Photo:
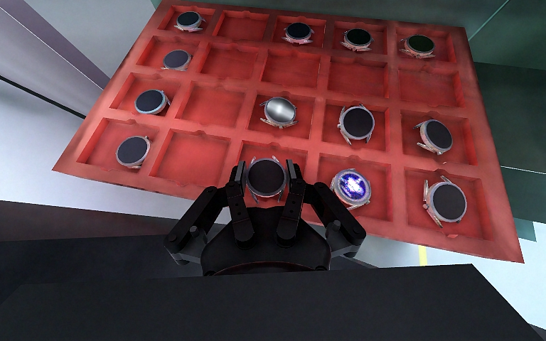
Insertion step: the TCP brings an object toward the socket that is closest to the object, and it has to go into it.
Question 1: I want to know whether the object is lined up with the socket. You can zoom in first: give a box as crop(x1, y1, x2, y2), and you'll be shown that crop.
crop(170, 90, 340, 260)
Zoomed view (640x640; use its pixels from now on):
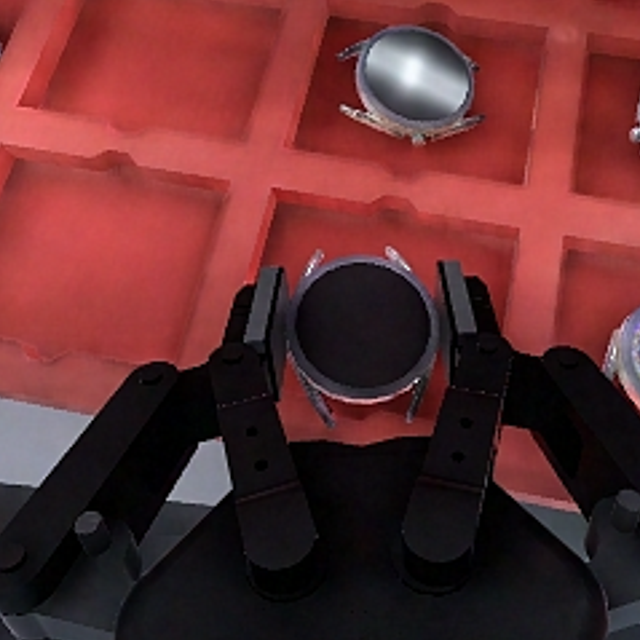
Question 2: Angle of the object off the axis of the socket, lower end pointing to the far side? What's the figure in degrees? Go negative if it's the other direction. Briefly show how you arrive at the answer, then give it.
Lower end at [361, 335]
10 mm back along its center line: [363, 323]
If it were straight, that would be at [359, 325]
The difference has a component of 1.6 px to the far side
At about 3.22 px/mm, that's 1.6 / 3.22 = 0.5 mm
Its tail end leans asin(0.5 / 10) = 3° that way, so its lower end points to the near side
So: -3
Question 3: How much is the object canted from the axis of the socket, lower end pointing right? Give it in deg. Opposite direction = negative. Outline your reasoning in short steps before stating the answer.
Lower end at [361, 335]
10 mm back along its center line: [363, 323]
If it were straight, that would be at [359, 325]
The difference has a component of 4.4 px right
At about 3.38 px/mm, that's 4.4 / 3.38 = 1.3 mm
Its tail end leans asin(1.3 / 10) = 7° that way, so its lower end points left
So: -7
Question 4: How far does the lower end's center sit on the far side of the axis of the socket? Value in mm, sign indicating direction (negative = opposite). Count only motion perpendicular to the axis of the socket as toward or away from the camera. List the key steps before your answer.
Lower end at [361, 335], socket at [374, 300]
Gap along the axis ≈ 14.9 mm
Pushed straight in, it lands at [364, 347]
Its miss has a component of 44.5 px to the near side
Scale that way ≈ 2.83 px/mm
Offset = 44.5 / 2.83 = 15.7 mm
So: -15.7
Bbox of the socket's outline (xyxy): [212, 175, 523, 445]
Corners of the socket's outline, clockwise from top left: [274, 175], [523, 216], [490, 445], [212, 391]
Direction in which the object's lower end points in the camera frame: [-0.10, 0.39, 0.91]
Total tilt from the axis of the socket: 8°
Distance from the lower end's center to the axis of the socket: 16.8 mm
